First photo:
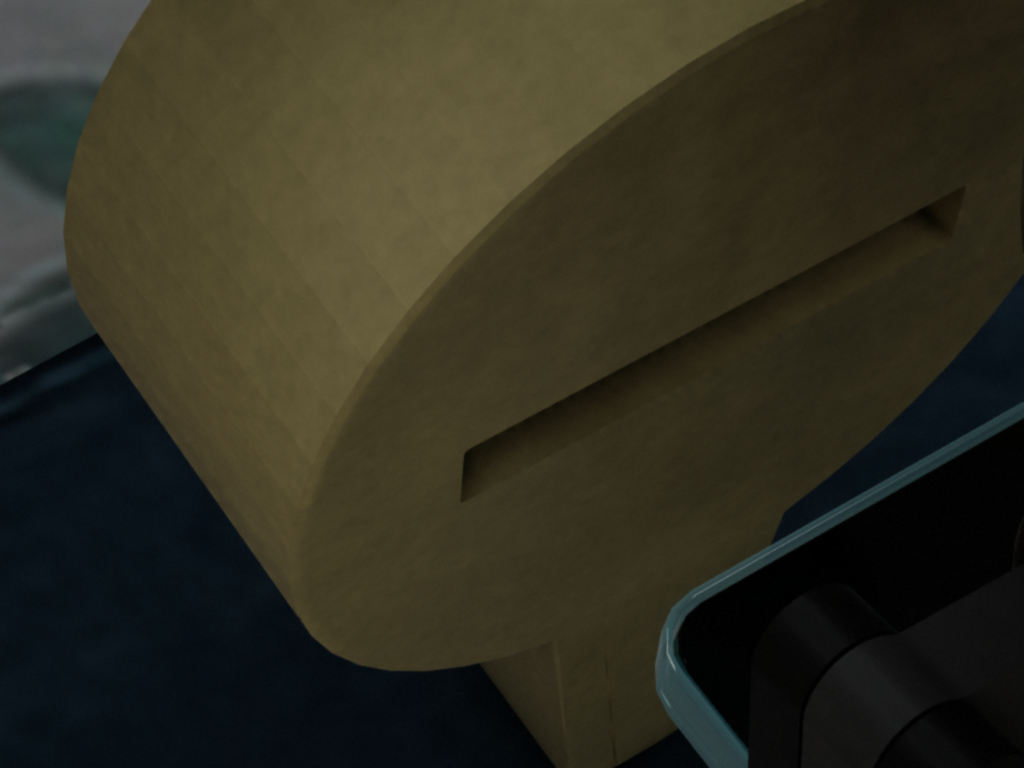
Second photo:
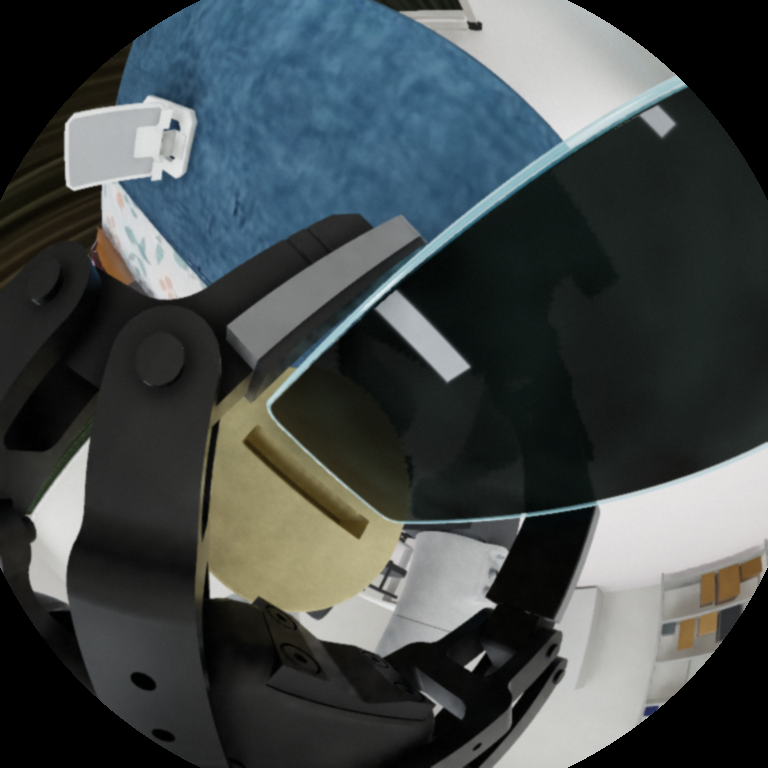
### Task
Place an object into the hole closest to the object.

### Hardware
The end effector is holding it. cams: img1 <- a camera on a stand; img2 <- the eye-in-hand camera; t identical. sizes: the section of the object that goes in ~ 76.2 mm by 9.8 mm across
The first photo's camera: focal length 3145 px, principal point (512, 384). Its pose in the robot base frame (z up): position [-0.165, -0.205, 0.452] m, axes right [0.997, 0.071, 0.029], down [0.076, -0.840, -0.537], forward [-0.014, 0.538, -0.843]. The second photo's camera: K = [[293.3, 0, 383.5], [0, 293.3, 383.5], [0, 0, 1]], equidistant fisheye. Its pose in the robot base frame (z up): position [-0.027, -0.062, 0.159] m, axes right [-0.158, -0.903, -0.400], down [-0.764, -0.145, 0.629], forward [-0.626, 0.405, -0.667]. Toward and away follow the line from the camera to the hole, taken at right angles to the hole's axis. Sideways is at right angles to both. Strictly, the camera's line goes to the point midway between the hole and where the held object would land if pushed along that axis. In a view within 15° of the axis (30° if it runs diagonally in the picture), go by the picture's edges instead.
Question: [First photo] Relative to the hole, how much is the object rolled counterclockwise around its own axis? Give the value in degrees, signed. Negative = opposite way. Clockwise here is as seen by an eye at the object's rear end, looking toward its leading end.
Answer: -1

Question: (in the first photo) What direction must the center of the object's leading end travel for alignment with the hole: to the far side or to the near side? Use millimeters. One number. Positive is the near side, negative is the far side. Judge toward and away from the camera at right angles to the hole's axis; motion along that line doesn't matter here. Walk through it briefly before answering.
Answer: The first photo: leading end at (873, 502), hole at (718, 340)
The second photo: leading end at (334, 464), hole at (309, 487)
Let g be the gap along the axis, d the offset away from the first photo's camera, and s the offset to the right in the first photo
s ≈ 2.0 mm
In the first photo it looks 28.2 mm out along the axis: 0.91 g + 0.41 d = 28.2
In the second photo it looks -8.0 mm across the axis (down is positive): -0.94 d - 0.34 s = -8.0
Solving: g = 27.5 mm, d = 7.8 mm
Final answer: 7.8

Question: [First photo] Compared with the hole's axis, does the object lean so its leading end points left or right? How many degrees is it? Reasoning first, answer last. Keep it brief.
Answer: Leading end at (873, 502)
10 mm back along its center line: (921, 559)
If it were straight, that would be at (921, 560)
The difference has a component of 1.0 px right
At about 8.0 px/mm, that's 1.0 / 8.0 = 0.1 mm
Its rear end leans asin(0.1 / 10) = 1° that way, so its leading end points left
Final answer: left, 1°

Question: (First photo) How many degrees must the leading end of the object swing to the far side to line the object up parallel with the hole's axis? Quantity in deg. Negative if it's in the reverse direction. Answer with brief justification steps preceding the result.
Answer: If it were straight, the object would be seen about 70° from end-on
It's seen about 69° from end-on
Its rear end leans 70 - 69 = 1° to the near side, so its leading end points to the far side
Final answer: -1
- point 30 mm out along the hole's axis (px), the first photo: (859, 511)
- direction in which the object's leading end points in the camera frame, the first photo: [-0.56, -0.70, 0.45]
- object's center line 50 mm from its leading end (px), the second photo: (417, 440)
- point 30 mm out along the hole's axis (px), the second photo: (339, 482)
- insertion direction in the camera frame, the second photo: [-0.62, 0.35, 0.70]
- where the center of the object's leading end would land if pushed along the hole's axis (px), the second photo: (308, 471)
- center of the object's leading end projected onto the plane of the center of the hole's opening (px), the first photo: (746, 349)
